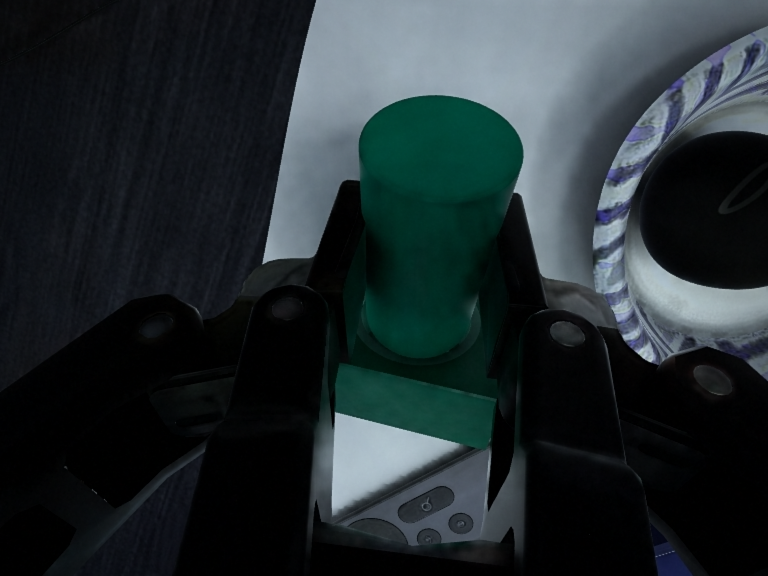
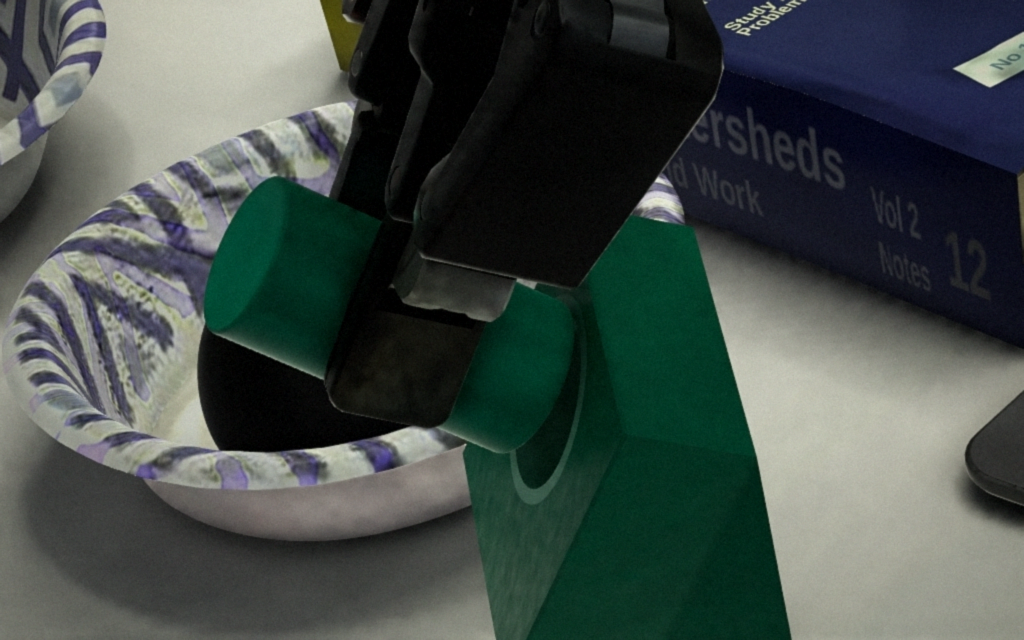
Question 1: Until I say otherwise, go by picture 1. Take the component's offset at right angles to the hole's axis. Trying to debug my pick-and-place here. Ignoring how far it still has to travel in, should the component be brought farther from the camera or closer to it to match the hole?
Farther
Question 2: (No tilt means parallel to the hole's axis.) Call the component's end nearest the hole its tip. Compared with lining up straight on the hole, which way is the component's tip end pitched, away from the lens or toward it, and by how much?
Away from the lens, 14°
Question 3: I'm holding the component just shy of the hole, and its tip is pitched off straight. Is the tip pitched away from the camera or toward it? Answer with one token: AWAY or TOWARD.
AWAY
